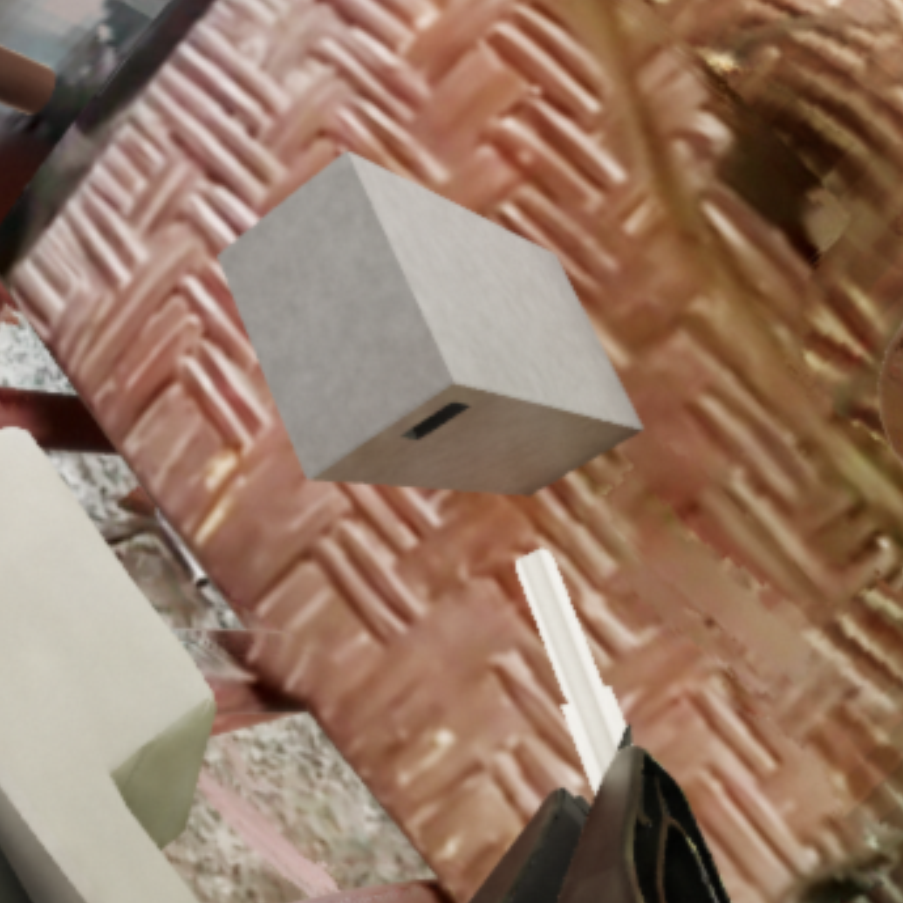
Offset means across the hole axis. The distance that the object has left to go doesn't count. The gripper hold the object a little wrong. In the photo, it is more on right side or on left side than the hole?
Right side
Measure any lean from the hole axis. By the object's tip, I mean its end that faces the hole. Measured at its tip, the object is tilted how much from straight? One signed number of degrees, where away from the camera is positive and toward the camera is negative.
+8°
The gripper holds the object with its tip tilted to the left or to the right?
The tip is tilted to the right.
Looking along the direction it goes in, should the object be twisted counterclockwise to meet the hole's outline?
Yes.
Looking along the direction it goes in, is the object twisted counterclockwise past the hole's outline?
No.
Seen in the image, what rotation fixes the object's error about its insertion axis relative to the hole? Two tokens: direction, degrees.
anticlockwise 11
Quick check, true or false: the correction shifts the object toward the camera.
True
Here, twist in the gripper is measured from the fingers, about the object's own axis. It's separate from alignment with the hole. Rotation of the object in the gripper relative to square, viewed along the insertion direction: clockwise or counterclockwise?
Clockwise
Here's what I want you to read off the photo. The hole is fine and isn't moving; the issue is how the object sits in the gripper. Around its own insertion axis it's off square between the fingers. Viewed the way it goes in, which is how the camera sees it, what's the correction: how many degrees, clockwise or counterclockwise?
10 degrees counterclockwise
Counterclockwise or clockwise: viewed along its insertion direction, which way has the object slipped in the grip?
It has slipped clockwise in the grip.
